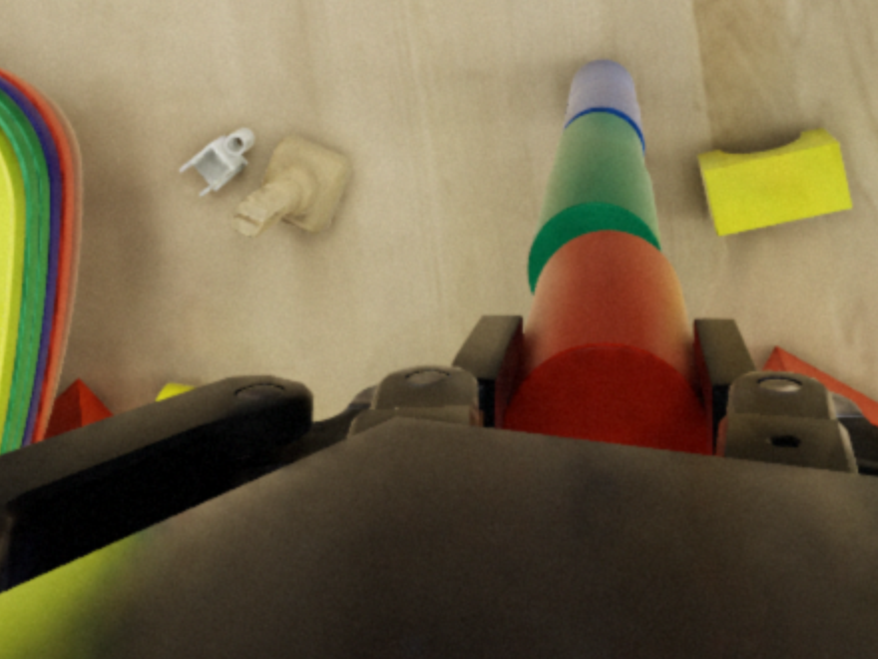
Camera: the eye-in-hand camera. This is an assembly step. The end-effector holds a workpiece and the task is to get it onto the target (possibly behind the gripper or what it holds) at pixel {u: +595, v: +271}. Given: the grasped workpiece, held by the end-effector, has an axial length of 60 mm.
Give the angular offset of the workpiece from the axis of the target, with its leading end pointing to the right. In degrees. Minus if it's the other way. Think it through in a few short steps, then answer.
Leading end at [608, 305]
50 mm back along its center line: [606, 422]
If it were straight, that would be at [608, 443]
The difference has a component of 2.4 px to the left
At about 6.93 px/mm, that's 2.4 / 6.93 = 0.3 mm
Its rear end leans asin(0.3 / 50) = 0° that way
So: 0
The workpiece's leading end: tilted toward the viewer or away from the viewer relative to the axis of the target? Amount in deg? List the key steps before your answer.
Leading end at [608, 305]
50 mm back along its center line: [606, 422]
If it were straight, that would be at [608, 443]
The difference has a component of 20.9 px toward the viewer
At about 6.84 px/mm, that's 20.9 / 6.84 = 3.1 mm
Its rear end leans asin(3.1 / 50) = 4° that way, so its leading end points away from the viewer
So: 4 deg away
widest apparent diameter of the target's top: 138 px
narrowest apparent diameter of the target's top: 135 px
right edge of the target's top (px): [665, 273]
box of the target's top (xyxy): [528, 203, 664, 338]
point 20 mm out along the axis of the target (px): [594, 309]
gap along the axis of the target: 16.6 mm
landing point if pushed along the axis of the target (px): [608, 273]
